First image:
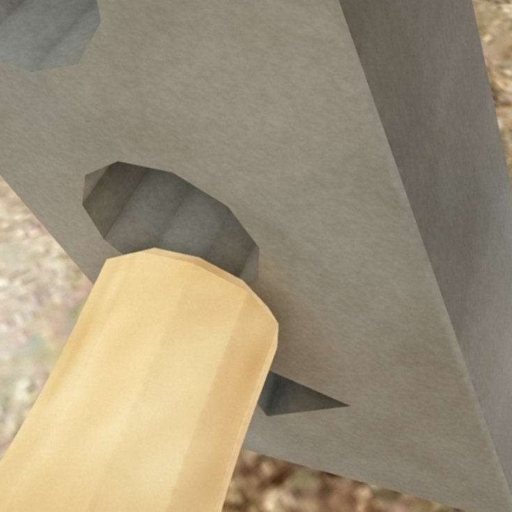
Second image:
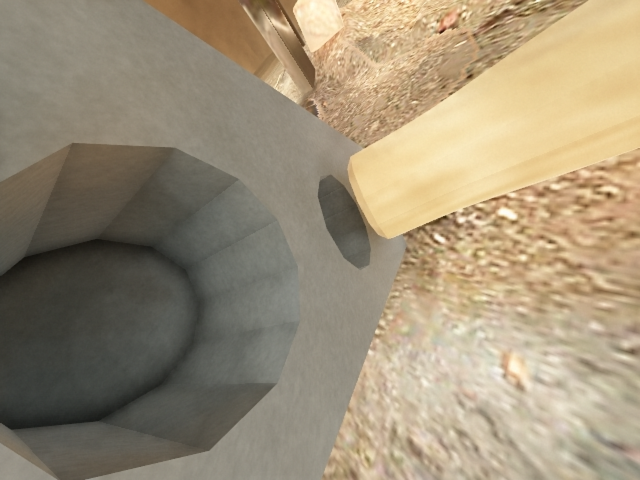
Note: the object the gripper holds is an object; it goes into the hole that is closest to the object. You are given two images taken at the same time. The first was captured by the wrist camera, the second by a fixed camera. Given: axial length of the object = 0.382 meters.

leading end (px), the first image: (194, 294)
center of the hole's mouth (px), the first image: (168, 234)
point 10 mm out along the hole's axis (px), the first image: (142, 279)
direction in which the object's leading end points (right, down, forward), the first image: [0.36, -0.77, 0.53]
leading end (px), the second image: (366, 201)
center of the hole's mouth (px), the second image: (347, 220)
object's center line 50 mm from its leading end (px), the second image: (538, 115)
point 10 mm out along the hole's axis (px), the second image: (375, 208)
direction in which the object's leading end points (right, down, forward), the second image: [-0.82, 0.38, 0.42]
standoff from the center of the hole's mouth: 6 mm
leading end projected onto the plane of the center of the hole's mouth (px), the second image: (351, 208)
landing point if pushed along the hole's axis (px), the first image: (208, 267)
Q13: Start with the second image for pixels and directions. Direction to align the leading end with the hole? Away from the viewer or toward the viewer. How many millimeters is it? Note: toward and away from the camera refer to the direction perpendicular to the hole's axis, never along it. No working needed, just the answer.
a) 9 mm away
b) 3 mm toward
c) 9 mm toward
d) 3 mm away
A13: c
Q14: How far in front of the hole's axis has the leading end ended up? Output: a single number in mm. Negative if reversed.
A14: -9
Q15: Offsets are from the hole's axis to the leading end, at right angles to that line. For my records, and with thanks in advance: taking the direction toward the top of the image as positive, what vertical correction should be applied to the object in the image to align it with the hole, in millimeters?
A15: -4 mm
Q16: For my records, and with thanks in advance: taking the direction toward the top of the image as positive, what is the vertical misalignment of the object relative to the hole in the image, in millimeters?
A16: +4 mm
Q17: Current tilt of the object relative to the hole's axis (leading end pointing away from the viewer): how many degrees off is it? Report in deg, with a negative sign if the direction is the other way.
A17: -4
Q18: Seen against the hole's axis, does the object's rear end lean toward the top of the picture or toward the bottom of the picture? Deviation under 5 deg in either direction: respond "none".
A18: none
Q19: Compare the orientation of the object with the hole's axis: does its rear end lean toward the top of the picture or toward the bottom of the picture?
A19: up
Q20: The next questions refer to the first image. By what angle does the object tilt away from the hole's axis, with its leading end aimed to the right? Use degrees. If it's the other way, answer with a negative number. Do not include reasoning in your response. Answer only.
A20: -4
